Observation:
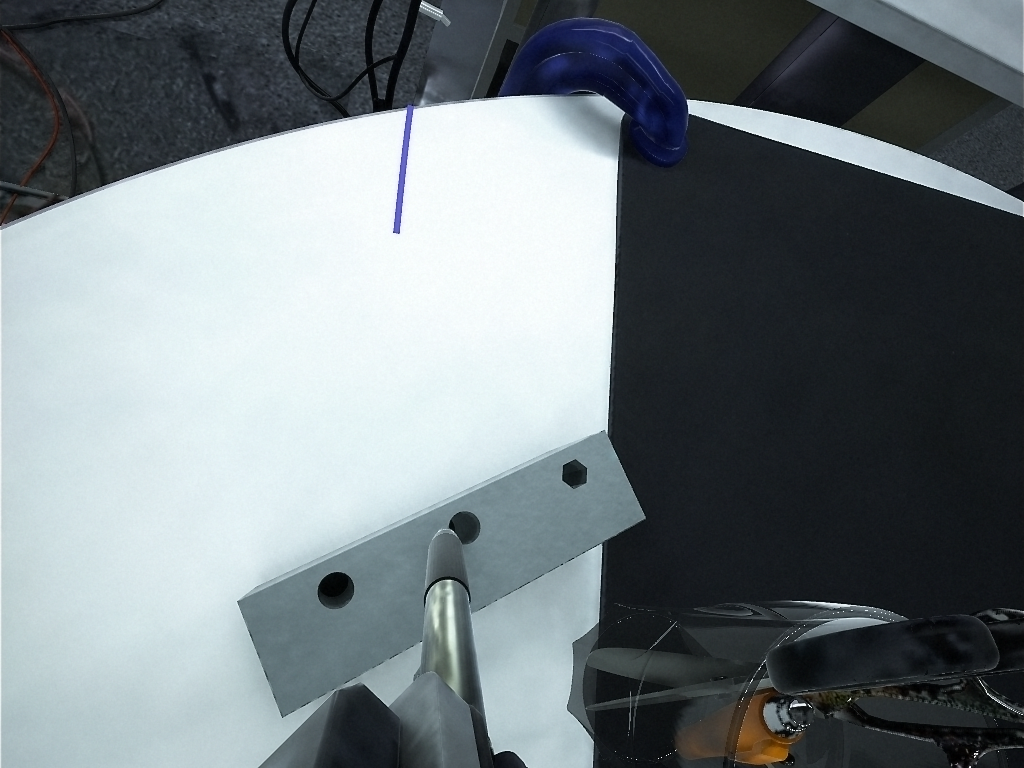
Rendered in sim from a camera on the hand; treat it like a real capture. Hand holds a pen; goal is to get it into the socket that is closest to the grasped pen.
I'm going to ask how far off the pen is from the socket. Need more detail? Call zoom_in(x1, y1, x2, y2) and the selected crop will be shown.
zoom_in(370, 450, 500, 580)
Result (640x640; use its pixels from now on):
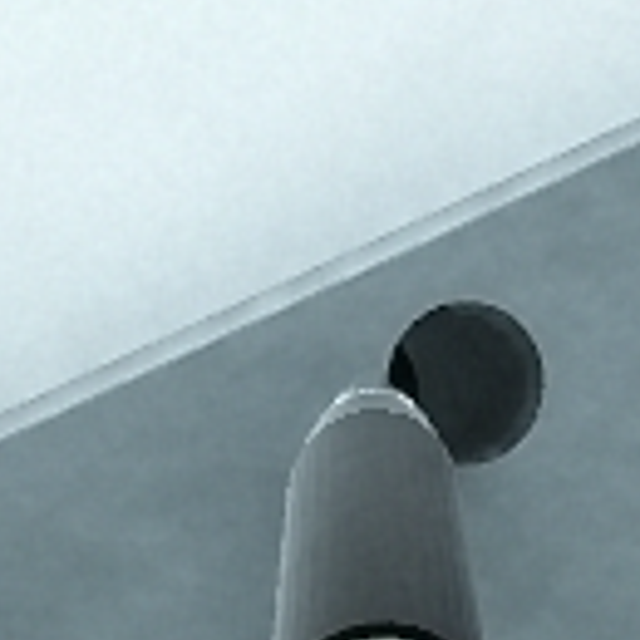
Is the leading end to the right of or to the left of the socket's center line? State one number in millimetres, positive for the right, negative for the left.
-7.3
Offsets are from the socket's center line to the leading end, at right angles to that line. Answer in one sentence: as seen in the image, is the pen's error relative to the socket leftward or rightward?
Its error is leftward.
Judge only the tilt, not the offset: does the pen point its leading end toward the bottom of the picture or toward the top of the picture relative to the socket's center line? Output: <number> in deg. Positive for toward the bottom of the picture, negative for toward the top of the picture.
-12
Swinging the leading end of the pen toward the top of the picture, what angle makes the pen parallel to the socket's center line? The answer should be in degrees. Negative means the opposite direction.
-12
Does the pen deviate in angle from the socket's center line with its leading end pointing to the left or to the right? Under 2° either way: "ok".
right
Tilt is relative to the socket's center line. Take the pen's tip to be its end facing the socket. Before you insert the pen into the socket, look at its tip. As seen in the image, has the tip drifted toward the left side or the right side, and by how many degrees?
The right side, 10 degrees
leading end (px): (370, 388)
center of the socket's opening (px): (465, 383)
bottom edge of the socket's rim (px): (464, 466)
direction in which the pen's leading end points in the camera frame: [-0.11, 0.04, 0.99]
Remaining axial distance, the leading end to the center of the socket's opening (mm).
Unclear when looking along the axis: probably 0 to 12 mm. A side view would help.
